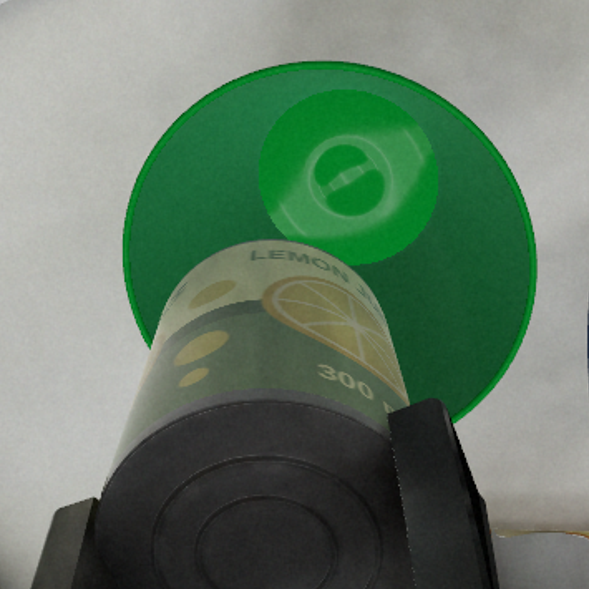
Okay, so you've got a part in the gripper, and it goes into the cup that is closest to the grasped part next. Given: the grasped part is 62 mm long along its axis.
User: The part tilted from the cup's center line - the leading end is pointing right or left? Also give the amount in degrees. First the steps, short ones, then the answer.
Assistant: Leading end at x=273, y=348
50 mm back along its center line: x=268, y=502
If it were straight, that would be at x=222, y=499
The difference has a component of 45.5 px right
At about 7.47 px/mm, that's 45.5 / 7.47 = 6.1 mm
Its tail end leans asin(6.1 / 50) = 7° that way, so its leading end points left
So: 7 degrees left

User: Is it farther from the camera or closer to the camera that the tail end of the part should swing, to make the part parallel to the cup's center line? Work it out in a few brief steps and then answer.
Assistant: Leading end at x=273, y=348
50 mm back along its center line: x=268, y=502
If it were straight, that would be at x=222, y=499
The difference has a component of 9.2 px closer to the camera
At about 6.16 px/mm, that's 9.2 / 6.16 = 1.5 mm
Its tail end leans asin(1.5 / 50) = 2° that way, so its leading end points farther from the camera
So: farther

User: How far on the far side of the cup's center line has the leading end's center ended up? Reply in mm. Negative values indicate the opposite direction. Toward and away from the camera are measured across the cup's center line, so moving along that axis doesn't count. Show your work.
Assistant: Leading end at x=273, y=348, cup at x=326, y=274
Gap along the axis ≈ 7.5 mm
Pushed straight in, it lands at x=278, y=332
Its miss has a component of 69.3 px farther from the camera
Scale that way ≈ 4.97 px/mm
Offset = 69.3 / 4.97 = 13.9 mm
So: +13.9
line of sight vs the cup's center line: 20 degrees
